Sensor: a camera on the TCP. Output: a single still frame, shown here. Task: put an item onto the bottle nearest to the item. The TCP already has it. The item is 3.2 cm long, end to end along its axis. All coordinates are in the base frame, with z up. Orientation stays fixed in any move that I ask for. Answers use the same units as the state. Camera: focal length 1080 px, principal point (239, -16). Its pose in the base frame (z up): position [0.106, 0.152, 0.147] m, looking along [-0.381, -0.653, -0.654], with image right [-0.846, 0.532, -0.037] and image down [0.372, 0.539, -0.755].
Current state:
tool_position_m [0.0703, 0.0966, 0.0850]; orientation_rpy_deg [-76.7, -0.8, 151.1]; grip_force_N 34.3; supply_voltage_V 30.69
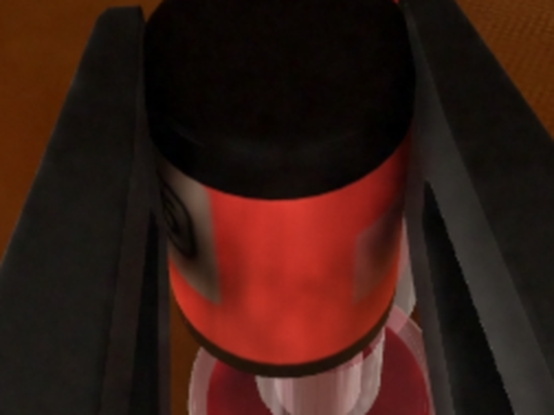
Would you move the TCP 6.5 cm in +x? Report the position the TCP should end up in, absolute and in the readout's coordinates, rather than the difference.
[0.1353, 0.0966, 0.0850]
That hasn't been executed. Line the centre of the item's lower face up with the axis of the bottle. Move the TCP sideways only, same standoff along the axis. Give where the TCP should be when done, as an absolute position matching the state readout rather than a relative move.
[0.0683, 0.0997, 0.0850]
